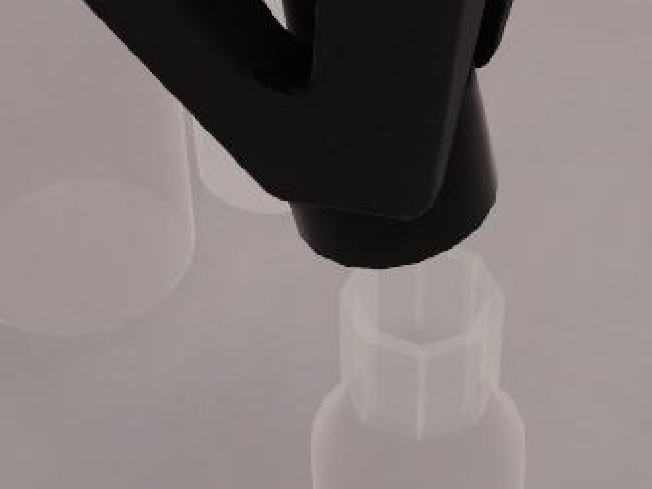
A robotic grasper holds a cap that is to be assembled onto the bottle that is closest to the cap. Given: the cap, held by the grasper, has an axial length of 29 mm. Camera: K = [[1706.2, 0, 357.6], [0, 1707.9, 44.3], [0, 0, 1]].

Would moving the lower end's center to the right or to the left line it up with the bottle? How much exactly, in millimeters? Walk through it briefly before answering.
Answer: Lower end at (395, 196), bottle at (421, 294)
Gap along the axis ≈ 3.6 mm
Pushed straight on, it lands at (395, 225)
Its miss has a component of 26.7 px to the left
Scale that way ≈ 11.44 px/mm
Offset = 26.7 / 11.44 = 2.3 mm
=> Right, 2.3 mm
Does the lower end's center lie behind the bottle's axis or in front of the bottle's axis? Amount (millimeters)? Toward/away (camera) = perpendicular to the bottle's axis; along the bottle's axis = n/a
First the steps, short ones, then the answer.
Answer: Lower end at (395, 196), bottle at (421, 294)
Gap along the axis ≈ 3.6 mm
Pushed straight on, it lands at (395, 225)
Its miss has a component of 68.5 px away from the viewer
Scale that way ≈ 8.33 px/mm
Offset = 68.5 / 8.33 = 8.2 mm
=> Behind, 8.2 mm
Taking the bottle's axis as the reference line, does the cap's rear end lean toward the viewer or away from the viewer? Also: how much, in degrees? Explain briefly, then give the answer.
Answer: If it were straight, the cap would be seen about 46° from end-on
It's seen about 50° from end-on
Its rear end leans 50 - 46 = 4° away from the viewer, so its lower end points toward the viewer
=> Away, 4°
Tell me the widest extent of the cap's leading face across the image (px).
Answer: 208 px
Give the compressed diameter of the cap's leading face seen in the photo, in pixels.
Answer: 132 px
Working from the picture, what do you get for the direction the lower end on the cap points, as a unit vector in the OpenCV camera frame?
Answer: [0.20, 0.80, 0.56]
